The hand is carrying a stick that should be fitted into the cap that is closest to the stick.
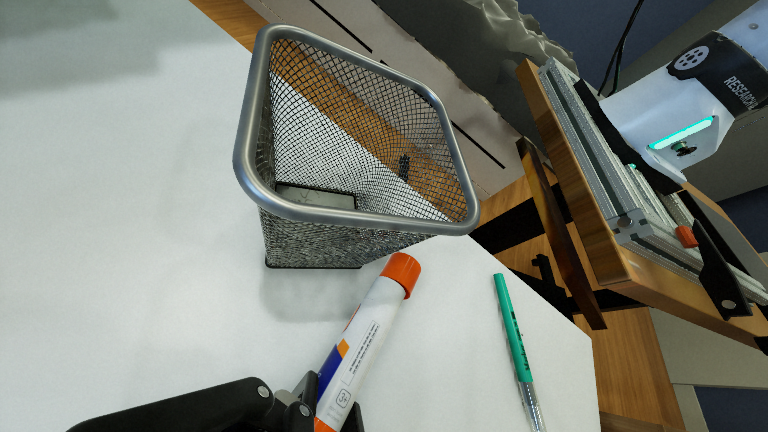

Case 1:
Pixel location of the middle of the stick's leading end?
(390,287)

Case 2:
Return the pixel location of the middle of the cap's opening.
(393,288)

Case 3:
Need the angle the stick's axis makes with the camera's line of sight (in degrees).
64°

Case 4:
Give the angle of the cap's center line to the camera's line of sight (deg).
64°

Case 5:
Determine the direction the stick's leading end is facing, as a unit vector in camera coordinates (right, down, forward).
[0.46, -0.62, 0.63]

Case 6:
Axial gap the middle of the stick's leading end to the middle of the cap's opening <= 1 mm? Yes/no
yes

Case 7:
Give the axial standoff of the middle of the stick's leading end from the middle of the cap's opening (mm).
0.6 mm

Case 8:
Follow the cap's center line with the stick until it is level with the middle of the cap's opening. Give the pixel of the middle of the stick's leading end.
(390,286)

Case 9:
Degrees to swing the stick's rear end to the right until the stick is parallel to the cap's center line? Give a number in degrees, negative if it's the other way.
2

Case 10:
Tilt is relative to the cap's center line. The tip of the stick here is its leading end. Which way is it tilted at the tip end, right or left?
right

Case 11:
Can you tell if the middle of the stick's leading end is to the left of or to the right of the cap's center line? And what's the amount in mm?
left, 2.3 mm

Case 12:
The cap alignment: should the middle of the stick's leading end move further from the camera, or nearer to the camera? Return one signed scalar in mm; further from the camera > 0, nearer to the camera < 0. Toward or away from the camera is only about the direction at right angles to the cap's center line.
0.7

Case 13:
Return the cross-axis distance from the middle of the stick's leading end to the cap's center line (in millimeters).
2.4 mm
